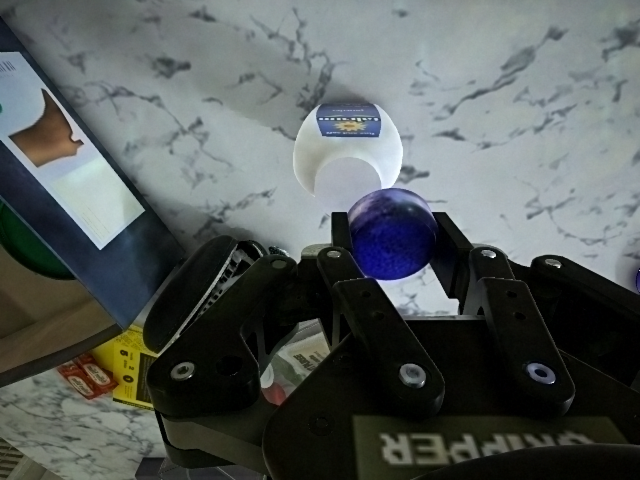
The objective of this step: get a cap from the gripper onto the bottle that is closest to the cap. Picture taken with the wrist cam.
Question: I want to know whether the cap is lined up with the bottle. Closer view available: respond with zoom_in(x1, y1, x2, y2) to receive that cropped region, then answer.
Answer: zoom_in(230, 110, 470, 350)
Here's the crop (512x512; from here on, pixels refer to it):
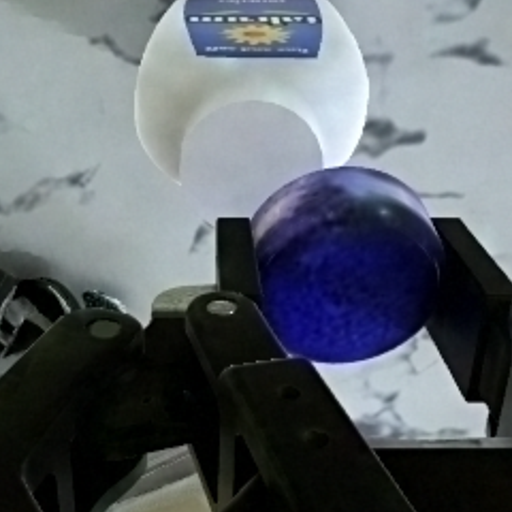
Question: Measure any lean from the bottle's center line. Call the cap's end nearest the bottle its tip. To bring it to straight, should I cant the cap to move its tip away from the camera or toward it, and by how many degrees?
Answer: Tip away from the camera, 7°
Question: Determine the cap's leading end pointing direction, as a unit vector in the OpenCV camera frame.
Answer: [-0.01, -0.59, 0.81]
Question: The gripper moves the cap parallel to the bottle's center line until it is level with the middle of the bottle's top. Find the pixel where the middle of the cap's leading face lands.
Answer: (321, 181)
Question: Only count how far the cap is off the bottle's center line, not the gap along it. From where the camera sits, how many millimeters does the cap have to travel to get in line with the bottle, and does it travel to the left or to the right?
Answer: 17.2 mm, to the left
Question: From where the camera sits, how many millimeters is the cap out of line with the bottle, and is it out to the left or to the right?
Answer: 17.2 mm, to the right
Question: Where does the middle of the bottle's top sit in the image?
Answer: (250, 170)
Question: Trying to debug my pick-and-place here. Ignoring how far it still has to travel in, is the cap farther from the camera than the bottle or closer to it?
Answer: Farther
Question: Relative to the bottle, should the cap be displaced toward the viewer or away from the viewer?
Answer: Toward the viewer
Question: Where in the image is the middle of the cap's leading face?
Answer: (335, 249)
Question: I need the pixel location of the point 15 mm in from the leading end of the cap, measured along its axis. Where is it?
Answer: (347, 292)
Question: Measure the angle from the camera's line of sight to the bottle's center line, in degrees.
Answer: 22°
